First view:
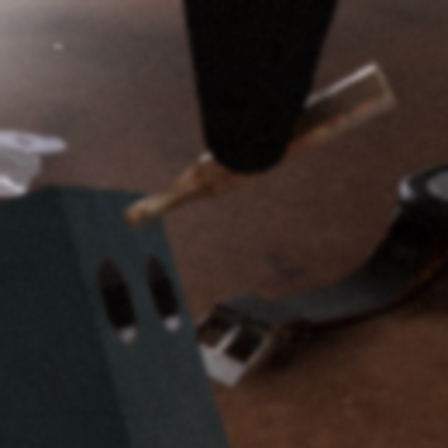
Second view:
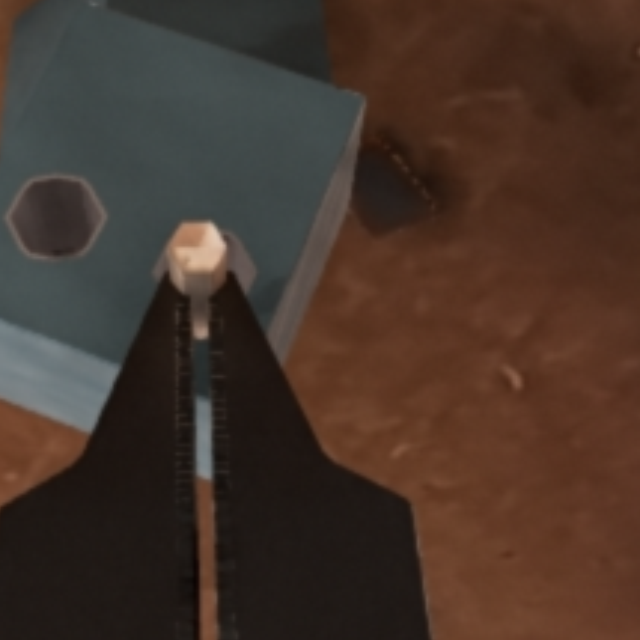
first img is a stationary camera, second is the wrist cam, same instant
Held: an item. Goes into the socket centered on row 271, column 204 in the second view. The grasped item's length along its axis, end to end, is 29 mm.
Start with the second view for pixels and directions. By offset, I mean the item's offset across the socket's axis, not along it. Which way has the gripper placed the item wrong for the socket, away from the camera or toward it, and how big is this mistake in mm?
Toward the camera, 7.7 mm.

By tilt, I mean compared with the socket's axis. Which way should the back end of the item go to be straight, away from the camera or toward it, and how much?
Away from the camera, 9 degrees.

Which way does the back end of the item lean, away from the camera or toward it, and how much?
Toward the camera, 9 degrees.

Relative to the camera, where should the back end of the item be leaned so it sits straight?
Away from the camera
